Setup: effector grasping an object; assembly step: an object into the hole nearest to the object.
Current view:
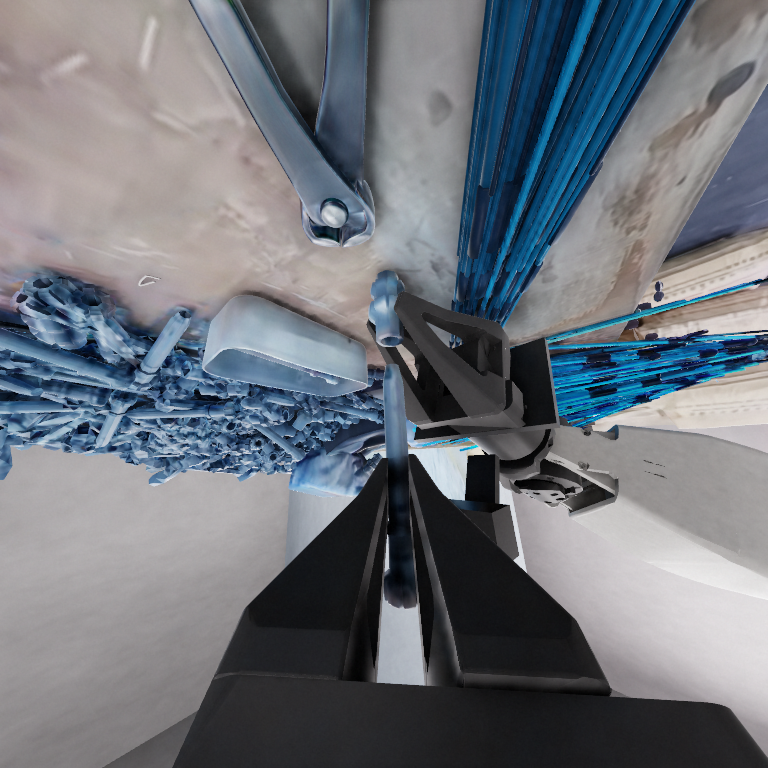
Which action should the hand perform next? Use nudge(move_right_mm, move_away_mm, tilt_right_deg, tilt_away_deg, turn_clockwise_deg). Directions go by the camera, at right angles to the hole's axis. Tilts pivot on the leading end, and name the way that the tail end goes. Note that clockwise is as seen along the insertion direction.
nudge(0.0, 2.4, 0, -1, 0)

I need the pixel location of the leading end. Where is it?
(391, 366)

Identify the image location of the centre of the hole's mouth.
(390, 341)

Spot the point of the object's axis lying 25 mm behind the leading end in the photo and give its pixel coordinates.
(394, 413)

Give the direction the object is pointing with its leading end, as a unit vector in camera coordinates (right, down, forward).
[-0.05, -0.96, 0.29]

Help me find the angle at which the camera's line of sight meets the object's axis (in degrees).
69

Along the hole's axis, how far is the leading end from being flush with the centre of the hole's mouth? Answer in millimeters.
15.7 mm

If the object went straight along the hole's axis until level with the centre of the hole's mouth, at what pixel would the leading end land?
(390, 339)

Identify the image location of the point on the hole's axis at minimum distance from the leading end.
(391, 367)
